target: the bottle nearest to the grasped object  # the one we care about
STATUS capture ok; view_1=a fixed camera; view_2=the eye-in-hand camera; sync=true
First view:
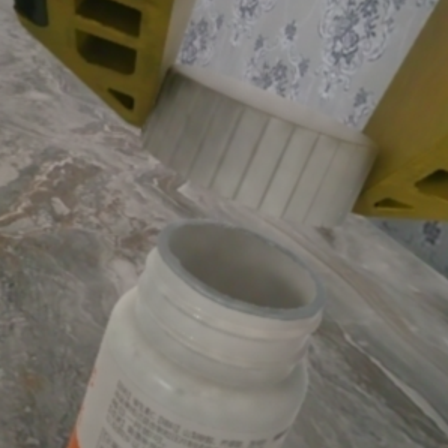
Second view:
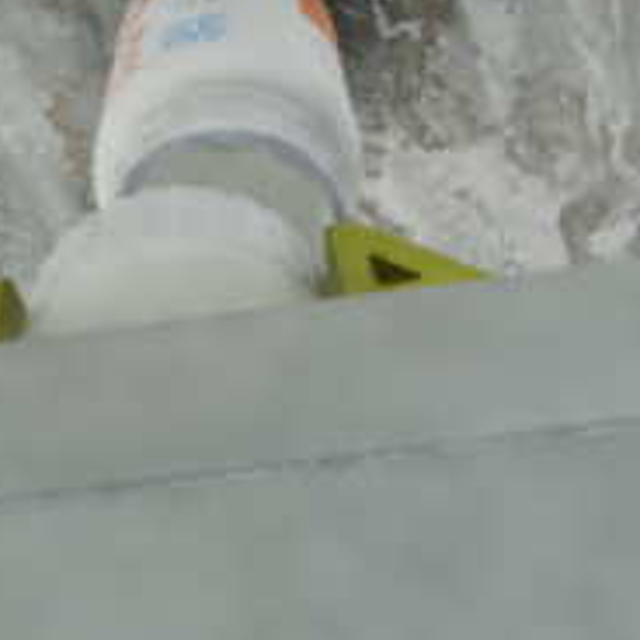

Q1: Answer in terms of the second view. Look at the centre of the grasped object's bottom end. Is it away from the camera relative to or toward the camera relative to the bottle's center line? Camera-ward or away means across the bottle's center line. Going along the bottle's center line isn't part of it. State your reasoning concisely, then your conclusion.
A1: The second view: leading end at (182, 330), bottle at (228, 241)
The first view: leading end at (240, 175), bottle at (241, 261)
Let g be the gap along the axis, d the offset away from the second view's camera, and s the offset to the right in the second view
s ≈ -6.2 mm
In the second view it looks 11.9 mm out along the axis: 0.5 g + 0.87 d + 0.03 s = 11.9
In the first view it looks 15.1 mm out along the axis: 0.9 g - 0.43 d - 0.01 s = 15.1
Solving: g = 18.3 mm, d = 3.4 mm
So: away

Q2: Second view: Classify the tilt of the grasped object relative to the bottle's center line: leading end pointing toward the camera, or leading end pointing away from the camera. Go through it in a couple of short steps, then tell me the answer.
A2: If it were straight, the grasped object would be seen about 34° from end-on
It's seen about 27° from end-on
Its tail end leans 34 - 27 = 7° toward the camera, so its leading end points away from the camera
So: away

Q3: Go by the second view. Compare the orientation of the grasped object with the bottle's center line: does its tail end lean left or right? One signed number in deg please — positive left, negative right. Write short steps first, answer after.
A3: Leading end at (182, 330)
10 mm back along its center line: (183, 366)
If it were straight, that would be at (180, 374)
The difference has a component of 3.0 px right
At about 7.85 px/mm, that's 3.0 / 7.85 = 0.4 mm
Its tail end leans asin(0.4 / 10) = 2° that way, so its leading end points left
So: -2

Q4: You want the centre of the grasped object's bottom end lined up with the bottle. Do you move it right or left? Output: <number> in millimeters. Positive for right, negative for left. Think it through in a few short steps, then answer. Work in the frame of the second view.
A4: Leading end at (182, 330), bottle at (228, 241)
Gap along the axis ≈ 18.3 mm
Pushed straight on, it lands at (185, 261)
Its miss has a component of 41.9 px left
Scale that way ≈ 6.8 px/mm
Offset = 41.9 / 6.8 = 6.2 mm
So: 6.2
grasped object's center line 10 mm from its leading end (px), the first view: (261, 127)
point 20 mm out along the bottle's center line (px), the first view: (276, 174)
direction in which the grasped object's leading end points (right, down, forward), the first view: [-0.34, 0.90, 0.26]
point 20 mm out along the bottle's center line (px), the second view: (228, 316)
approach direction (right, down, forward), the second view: [0.02, -0.54, 0.84]
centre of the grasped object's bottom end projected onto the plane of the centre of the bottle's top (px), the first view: (209, 256)

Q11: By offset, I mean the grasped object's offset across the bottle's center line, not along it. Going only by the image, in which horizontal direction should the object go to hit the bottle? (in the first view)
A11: Rightward
